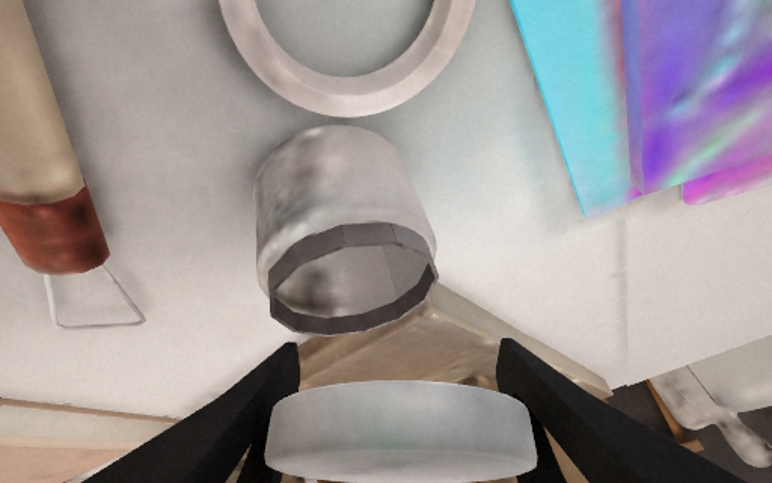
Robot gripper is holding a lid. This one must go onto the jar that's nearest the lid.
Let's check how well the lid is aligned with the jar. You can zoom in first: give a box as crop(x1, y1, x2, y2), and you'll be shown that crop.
crop(170, 33, 620, 483)
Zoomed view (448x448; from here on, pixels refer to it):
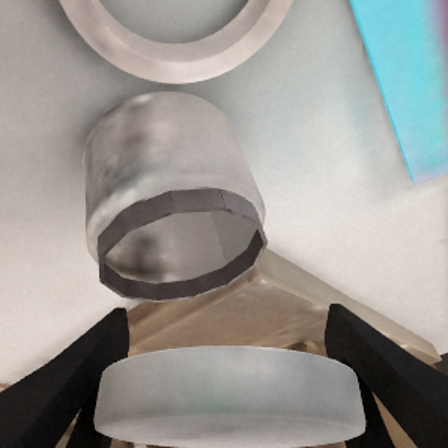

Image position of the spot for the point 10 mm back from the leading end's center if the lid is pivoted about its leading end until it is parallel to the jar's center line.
(239, 430)

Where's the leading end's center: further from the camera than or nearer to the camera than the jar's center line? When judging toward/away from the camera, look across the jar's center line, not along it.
Nearer

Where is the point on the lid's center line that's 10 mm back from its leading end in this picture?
(228, 432)

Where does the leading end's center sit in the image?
(228, 385)

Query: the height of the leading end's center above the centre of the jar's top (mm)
39

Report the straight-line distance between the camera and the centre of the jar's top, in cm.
12.2 cm

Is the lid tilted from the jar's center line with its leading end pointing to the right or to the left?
Right

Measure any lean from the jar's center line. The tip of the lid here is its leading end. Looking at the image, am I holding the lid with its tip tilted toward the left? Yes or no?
No

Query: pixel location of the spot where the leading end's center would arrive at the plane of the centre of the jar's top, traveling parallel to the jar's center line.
(195, 251)

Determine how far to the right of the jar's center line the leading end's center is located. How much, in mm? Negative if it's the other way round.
4

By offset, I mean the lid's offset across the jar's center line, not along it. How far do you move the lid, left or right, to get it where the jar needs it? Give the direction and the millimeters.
4 mm left

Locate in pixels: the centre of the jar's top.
(185, 262)

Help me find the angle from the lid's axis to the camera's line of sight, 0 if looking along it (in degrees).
78

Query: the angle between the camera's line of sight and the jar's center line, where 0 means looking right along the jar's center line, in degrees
60
